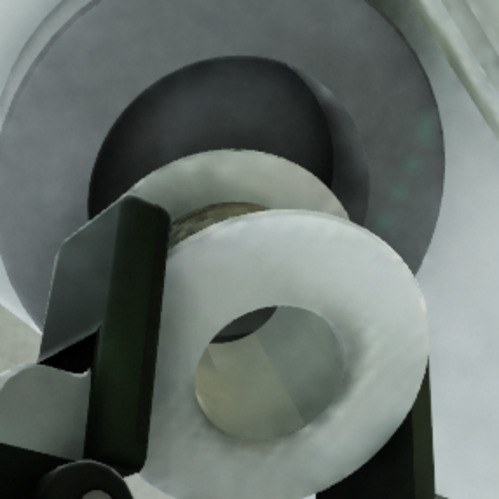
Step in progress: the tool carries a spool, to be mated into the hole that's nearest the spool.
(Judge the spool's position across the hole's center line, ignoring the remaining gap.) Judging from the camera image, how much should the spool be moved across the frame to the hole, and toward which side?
3.3 mm toward the right
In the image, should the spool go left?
No
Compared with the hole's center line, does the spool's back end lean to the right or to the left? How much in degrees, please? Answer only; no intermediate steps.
Left, 1°
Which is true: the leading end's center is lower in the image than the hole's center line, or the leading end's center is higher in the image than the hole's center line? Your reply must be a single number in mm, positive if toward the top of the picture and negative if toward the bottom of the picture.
-13.5
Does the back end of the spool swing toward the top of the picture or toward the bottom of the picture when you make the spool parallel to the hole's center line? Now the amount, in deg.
Up, 2°
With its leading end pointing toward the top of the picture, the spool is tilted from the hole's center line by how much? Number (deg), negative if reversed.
2
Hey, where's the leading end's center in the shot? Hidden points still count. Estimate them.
(223, 287)
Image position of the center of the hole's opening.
(234, 206)
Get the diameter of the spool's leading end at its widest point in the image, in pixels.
284 px
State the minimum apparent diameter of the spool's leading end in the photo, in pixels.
249 px
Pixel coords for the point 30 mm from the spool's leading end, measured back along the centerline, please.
(269, 372)
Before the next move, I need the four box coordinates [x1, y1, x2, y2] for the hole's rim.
[87, 55, 368, 335]
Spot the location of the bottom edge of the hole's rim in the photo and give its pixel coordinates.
(235, 335)
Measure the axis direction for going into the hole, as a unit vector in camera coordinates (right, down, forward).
[-0.26, -0.43, 0.86]
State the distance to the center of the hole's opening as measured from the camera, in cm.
15.1 cm
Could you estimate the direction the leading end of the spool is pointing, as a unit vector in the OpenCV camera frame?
[-0.25, -0.46, 0.85]
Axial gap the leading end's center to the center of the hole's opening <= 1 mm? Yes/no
No
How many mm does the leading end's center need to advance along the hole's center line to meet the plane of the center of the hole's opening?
4.8 mm
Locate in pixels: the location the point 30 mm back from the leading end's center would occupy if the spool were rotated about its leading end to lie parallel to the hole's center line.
(272, 365)
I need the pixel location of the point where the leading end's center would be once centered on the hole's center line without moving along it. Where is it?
(241, 214)
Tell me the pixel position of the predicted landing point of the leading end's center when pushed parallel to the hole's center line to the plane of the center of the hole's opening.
(217, 277)
